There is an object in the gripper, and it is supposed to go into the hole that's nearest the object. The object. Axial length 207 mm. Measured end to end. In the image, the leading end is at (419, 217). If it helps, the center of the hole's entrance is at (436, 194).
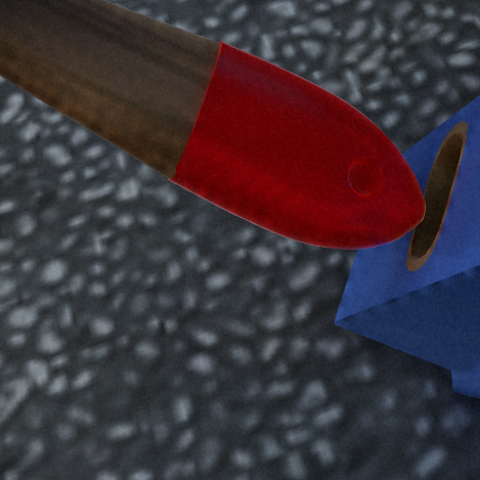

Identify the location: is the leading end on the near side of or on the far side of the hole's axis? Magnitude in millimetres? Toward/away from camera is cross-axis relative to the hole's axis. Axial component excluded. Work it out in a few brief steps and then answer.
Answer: Leading end at (419, 217), hole at (436, 194)
Gap along the axis ≈ 0.8 mm
Pushed straight in, it lands at (423, 218)
Its miss has a component of 2.5 px to the far side
Scale that way ≈ 1.71 px/mm
Offset = 2.5 / 1.71 = 1.5 mm
Answer: far side, 1.5 mm

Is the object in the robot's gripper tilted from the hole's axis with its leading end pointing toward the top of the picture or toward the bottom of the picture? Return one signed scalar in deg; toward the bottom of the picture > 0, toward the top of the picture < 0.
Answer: 1

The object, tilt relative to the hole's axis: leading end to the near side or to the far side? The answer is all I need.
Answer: far side

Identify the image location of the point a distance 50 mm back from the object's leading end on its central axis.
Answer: (182, 103)

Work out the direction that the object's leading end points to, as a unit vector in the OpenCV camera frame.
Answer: [0.81, 0.37, 0.46]

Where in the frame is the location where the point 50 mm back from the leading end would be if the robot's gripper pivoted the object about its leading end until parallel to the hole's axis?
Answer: (174, 106)

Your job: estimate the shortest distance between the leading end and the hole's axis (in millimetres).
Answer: 5.5 mm
